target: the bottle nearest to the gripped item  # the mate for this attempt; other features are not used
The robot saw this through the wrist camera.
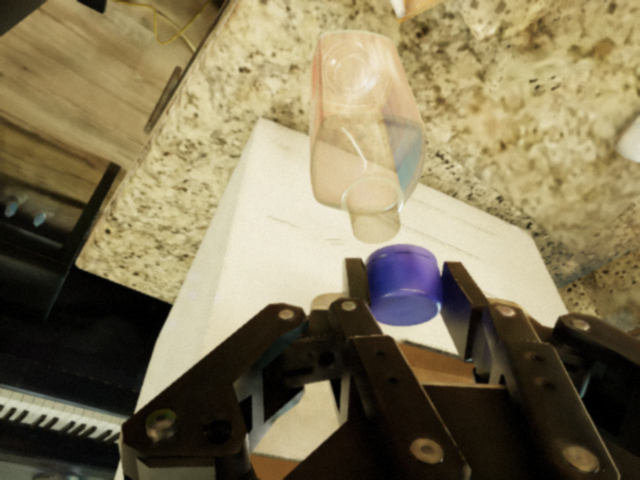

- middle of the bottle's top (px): (376,228)
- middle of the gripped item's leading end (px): (399,264)
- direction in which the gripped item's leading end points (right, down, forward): [0.04, -0.80, 0.60]
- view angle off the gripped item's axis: 56°
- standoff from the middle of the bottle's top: 30.9 mm
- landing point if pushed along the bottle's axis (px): (389,214)
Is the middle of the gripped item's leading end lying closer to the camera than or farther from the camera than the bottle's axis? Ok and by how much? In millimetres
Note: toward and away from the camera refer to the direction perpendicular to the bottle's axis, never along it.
7.3 mm closer
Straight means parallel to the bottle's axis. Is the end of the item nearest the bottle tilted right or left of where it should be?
right
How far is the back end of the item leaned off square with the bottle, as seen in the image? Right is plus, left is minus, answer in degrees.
-5°
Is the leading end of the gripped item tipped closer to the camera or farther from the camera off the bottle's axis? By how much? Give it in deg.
7° closer
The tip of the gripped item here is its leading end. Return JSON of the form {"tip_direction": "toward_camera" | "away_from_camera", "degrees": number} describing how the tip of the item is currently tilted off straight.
{"tip_direction": "toward_camera", "degrees": 7}
